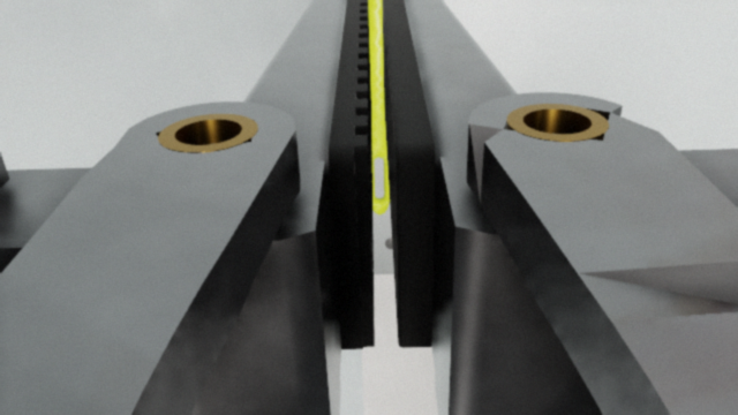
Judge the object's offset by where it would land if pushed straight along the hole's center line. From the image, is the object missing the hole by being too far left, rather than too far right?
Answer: Yes
